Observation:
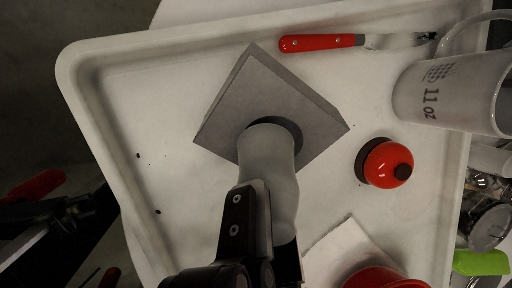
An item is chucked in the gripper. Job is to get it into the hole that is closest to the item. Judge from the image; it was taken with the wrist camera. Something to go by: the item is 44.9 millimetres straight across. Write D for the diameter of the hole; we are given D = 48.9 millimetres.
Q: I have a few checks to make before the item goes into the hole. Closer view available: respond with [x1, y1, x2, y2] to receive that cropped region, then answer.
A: [210, 60, 360, 210]
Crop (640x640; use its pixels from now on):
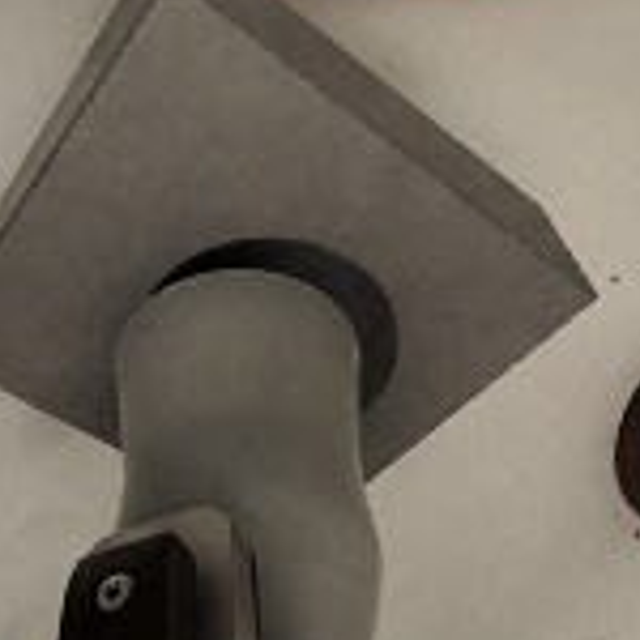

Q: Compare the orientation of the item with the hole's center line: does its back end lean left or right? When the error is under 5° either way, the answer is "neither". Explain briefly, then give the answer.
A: Leading end at [237, 368]
30 mm back along its center line: [242, 497]
If it were straight, that would be at [237, 488]
The difference has a component of 3.9 px right
At about 6.39 px/mm, that's 3.9 / 6.39 = 0.6 mm
Its back end leans asin(0.6 / 30) = 1° that way, so its leading end points left
Answer: neither

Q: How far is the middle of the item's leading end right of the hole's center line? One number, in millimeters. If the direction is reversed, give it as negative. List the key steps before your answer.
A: Leading end at [237, 368], hole at [264, 354]
Gap along the axis ≈ 2.3 mm
Pushed straight in, it lands at [237, 361]
Its miss has a component of 27.6 px left
Scale that way ≈ 5.38 px/mm
Offset = 27.6 / 5.38 = 5.1 mm
Answer: -5.1

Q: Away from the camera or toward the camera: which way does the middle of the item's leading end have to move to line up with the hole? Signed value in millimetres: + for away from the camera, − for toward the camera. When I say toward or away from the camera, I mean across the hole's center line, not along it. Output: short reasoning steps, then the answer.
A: Leading end at [237, 368], hole at [264, 354]
Gap along the axis ≈ 2.3 mm
Pushed straight in, it lands at [237, 361]
Its miss has a component of 6.5 px away from the camera
Scale that way ≈ 4.25 px/mm
Offset = 6.5 / 4.25 = 1.5 mm
Answer: -1.5

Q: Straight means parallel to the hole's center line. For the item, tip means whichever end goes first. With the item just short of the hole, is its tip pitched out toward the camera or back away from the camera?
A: Out toward the camera

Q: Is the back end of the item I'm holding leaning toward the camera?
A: No.

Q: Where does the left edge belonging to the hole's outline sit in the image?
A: [133, 357]

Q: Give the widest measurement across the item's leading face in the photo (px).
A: 244

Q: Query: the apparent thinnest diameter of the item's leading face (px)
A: 180

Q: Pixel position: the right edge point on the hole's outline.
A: [398, 350]

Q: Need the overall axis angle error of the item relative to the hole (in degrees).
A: 4
